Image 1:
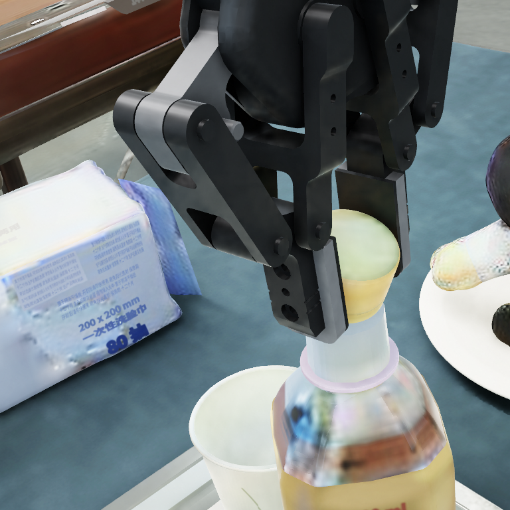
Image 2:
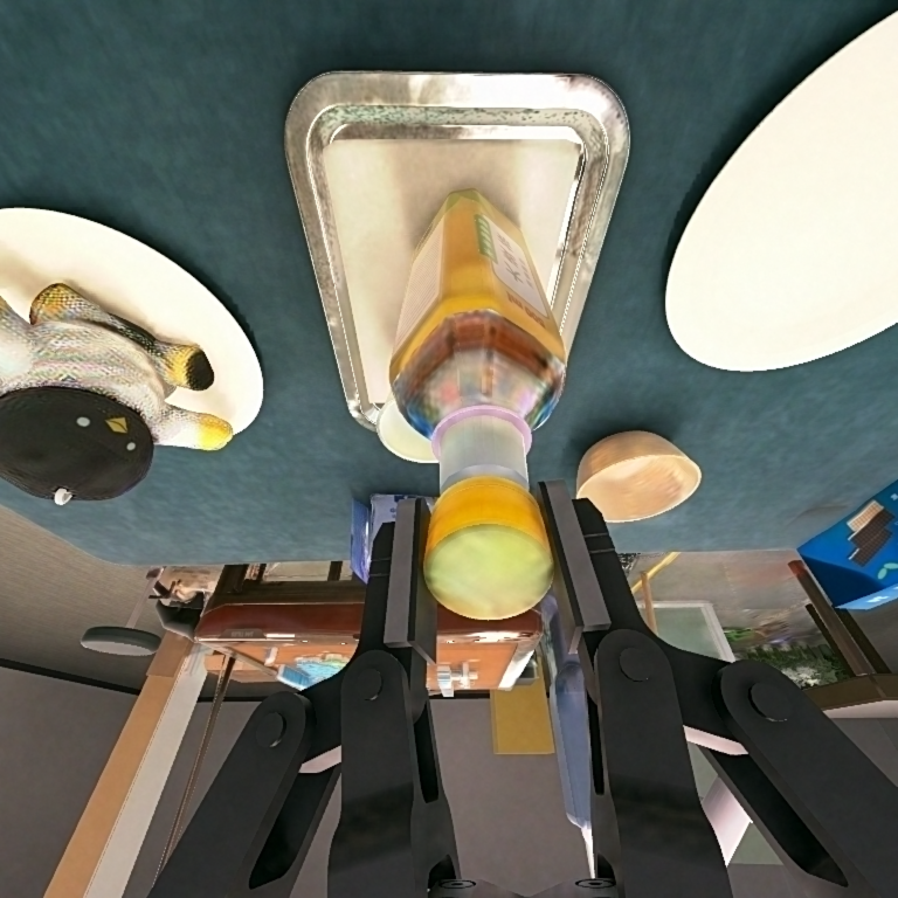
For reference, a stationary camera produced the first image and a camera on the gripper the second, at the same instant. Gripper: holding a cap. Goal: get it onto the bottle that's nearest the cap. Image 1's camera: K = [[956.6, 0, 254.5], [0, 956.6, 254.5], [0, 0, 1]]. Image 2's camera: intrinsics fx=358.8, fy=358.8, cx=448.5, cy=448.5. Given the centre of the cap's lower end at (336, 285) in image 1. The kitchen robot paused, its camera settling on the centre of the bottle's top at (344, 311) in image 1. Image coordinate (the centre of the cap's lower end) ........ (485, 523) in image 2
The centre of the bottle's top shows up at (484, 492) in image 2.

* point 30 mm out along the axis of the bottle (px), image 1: (334, 235)
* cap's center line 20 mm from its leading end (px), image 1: (350, 245)
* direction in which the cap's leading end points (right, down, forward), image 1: [-0.15, 0.67, 0.73]
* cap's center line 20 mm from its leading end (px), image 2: (489, 574)
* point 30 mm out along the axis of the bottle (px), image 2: (492, 592)
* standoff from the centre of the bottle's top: 9.4 mm
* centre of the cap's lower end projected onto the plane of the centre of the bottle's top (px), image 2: (483, 496)
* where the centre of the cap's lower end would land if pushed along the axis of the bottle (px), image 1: (339, 308)

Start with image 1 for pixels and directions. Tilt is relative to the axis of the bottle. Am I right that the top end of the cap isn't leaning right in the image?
No

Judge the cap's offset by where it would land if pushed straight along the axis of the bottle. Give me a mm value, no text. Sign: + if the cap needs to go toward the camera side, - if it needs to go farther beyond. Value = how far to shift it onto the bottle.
1.7

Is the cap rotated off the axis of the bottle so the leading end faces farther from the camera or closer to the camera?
farther

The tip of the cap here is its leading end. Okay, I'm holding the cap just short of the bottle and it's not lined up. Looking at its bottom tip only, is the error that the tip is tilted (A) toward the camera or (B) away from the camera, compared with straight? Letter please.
B

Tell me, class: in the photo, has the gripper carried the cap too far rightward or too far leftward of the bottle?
It has carried it too far leftward.

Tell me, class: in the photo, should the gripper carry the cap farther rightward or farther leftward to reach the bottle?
It should carry it farther rightward.
